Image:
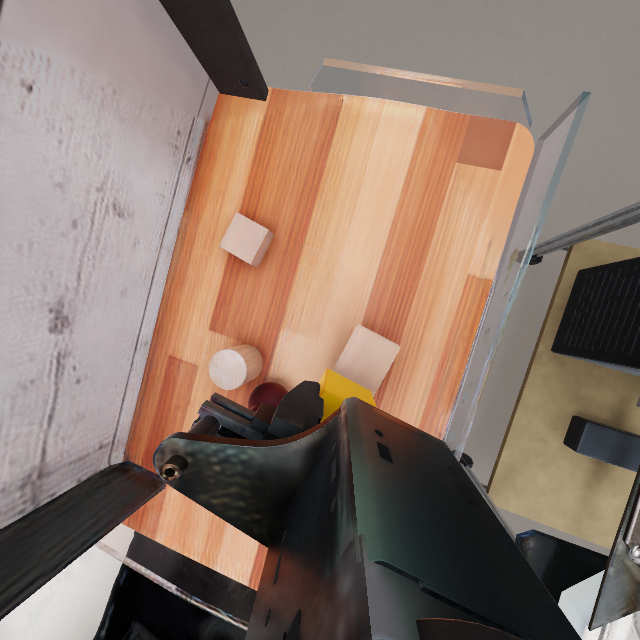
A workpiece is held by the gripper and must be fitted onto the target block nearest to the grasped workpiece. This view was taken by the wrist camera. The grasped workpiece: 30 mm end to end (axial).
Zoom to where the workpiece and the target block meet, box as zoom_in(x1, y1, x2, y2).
zoom_in(200, 280, 460, 540)
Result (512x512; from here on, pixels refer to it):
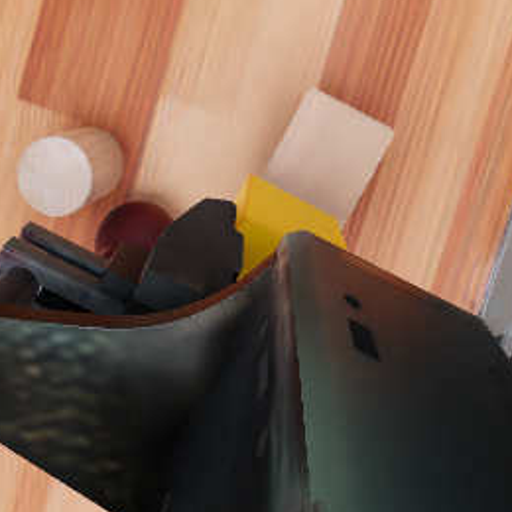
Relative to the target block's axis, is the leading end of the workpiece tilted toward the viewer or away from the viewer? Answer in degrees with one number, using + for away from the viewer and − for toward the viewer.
-5
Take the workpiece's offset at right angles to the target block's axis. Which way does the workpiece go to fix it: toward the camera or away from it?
Toward the camera, 10.4 mm.
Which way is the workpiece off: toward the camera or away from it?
Away from the camera, 10.4 mm.
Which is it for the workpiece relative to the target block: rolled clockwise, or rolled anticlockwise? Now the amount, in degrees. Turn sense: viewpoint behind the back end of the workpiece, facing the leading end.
Clockwise, 1°
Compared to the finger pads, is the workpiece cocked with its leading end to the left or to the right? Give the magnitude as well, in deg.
0°
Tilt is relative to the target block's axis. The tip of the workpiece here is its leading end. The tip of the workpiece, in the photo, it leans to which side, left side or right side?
left
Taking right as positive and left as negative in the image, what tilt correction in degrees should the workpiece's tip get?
8°
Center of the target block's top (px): [304, 197]
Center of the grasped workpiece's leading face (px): [269, 239]
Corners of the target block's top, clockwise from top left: [308, 87], [396, 133], [300, 306], [217, 258]
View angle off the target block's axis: 14°
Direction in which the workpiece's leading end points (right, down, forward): [0.06, -0.14, 0.99]
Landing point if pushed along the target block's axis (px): [274, 223]
